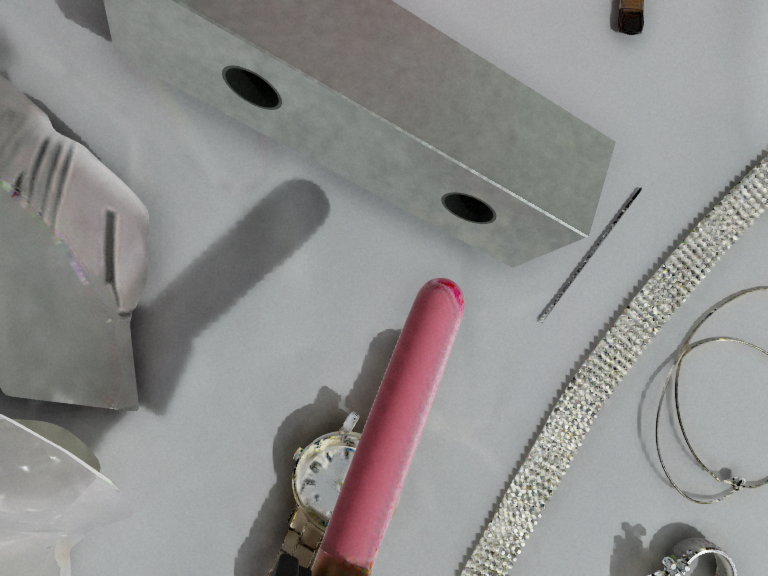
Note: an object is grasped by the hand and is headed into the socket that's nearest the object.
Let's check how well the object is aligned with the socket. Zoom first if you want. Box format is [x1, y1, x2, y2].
[260, 190, 640, 570]
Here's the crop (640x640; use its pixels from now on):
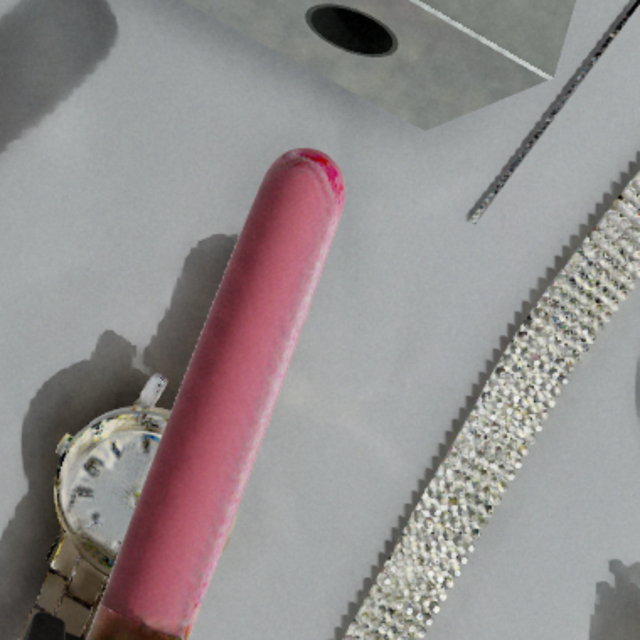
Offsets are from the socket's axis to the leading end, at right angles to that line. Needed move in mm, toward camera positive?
2 mm
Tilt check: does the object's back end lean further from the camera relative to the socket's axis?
No
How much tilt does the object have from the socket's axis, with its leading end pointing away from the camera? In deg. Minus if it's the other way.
1.8
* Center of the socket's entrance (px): [351, 31]
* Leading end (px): [317, 153]
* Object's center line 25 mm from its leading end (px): [263, 301]
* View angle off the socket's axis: 61.1°
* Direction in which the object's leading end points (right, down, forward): [0.36, -0.87, 0.34]
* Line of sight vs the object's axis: 67.0°
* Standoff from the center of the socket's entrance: 21 mm
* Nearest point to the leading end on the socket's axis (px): [308, 145]
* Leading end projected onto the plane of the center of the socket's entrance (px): [359, 39]
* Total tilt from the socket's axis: 1.8°
